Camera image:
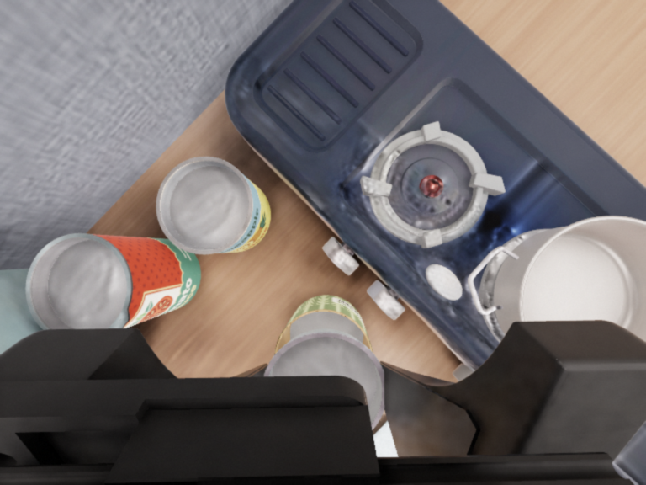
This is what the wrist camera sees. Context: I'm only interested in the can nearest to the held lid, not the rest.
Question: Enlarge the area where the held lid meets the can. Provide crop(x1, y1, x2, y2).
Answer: crop(180, 245, 420, 485)
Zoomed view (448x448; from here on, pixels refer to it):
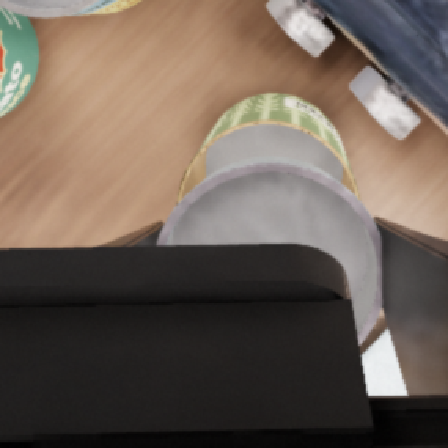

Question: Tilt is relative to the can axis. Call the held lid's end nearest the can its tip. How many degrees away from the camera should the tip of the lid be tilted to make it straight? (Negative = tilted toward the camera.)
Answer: 6°

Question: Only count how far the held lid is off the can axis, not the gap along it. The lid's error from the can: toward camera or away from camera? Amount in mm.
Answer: Away from camera, 1 mm.

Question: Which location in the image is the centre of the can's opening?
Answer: (268, 213)

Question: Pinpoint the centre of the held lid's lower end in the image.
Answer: (269, 252)

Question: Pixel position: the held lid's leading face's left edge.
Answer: (168, 246)

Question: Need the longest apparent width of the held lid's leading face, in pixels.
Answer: 202 px

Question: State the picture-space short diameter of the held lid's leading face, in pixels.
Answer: 191 px

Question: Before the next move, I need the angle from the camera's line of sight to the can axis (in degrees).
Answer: 23°

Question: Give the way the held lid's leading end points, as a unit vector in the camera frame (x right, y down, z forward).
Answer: [-0.02, -0.08, 1.00]

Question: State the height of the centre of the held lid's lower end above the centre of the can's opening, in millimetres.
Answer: 24 mm

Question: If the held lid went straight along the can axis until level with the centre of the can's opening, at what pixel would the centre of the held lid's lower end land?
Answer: (271, 217)
